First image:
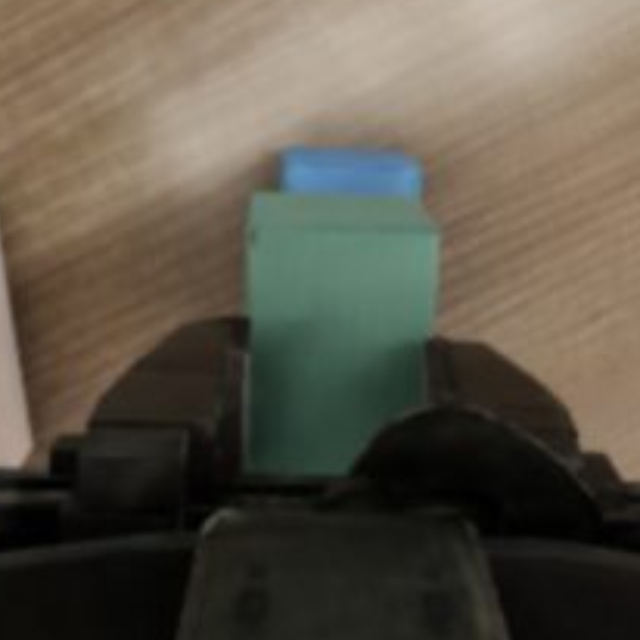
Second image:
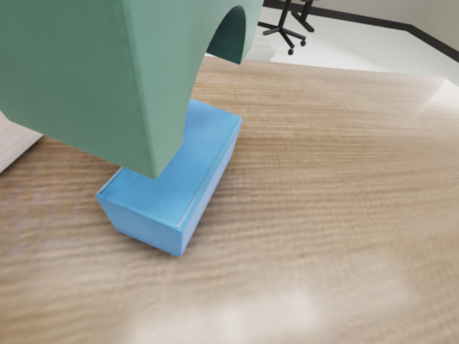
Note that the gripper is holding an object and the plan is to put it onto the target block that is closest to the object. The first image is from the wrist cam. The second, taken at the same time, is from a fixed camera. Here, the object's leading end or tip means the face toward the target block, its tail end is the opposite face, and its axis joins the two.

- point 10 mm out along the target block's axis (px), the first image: [346, 319]
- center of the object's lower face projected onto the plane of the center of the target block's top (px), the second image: [172, 146]
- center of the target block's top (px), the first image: [345, 306]
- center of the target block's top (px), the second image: [184, 146]
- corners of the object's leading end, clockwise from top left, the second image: [9, 122], [174, 22], [251, 49], [155, 182]
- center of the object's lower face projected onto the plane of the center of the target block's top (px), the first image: [325, 315]

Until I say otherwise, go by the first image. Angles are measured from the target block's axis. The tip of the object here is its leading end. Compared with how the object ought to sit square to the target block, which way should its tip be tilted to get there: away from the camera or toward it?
Away from the camera

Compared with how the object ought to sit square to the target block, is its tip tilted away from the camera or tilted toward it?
Toward it
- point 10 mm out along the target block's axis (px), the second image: [185, 126]
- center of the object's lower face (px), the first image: [327, 355]
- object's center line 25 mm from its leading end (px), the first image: [330, 407]
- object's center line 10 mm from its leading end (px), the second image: [165, 32]
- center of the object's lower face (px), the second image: [168, 74]

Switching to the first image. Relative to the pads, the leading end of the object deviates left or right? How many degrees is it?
left, 1°

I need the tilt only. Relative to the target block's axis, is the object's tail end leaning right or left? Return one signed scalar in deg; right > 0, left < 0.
0

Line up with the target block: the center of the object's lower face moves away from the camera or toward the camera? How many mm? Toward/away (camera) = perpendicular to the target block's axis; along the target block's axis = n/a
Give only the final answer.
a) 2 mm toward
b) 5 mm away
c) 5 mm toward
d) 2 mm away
a

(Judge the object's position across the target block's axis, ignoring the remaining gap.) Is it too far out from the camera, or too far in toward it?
Too far out from the camera, 2 mm.
